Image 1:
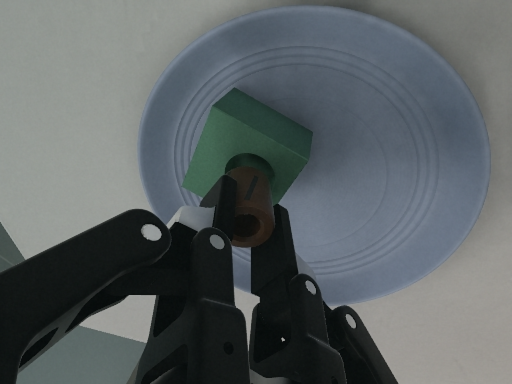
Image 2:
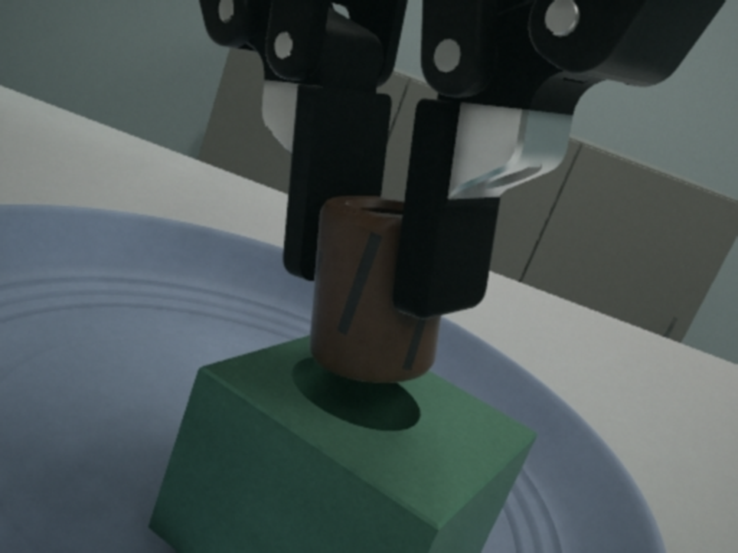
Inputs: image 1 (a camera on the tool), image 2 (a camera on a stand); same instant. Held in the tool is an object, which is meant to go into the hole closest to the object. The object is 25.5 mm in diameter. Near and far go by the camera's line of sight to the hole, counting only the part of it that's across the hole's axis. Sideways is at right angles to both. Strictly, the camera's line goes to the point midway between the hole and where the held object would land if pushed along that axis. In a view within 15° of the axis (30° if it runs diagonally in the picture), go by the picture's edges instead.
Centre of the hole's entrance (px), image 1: (249, 176)
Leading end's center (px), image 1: (245, 186)
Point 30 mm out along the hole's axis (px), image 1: (233, 210)
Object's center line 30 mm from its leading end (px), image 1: (245, 225)
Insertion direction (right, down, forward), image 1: [0.22, -0.55, 0.81]
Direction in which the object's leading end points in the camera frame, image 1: [-0.03, -0.58, 0.81]
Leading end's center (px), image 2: (371, 359)
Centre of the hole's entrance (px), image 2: (356, 391)
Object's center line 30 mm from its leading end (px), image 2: (386, 214)
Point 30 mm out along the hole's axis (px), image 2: (409, 258)
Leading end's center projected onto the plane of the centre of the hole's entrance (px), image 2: (359, 389)
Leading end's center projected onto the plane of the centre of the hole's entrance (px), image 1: (248, 179)
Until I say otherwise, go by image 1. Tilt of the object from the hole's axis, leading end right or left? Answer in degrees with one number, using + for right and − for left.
-14
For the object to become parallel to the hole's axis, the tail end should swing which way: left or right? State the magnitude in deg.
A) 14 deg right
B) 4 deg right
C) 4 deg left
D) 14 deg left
D
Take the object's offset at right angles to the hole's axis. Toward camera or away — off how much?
1.6 mm away from the camera.
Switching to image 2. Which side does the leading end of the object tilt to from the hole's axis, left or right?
Right
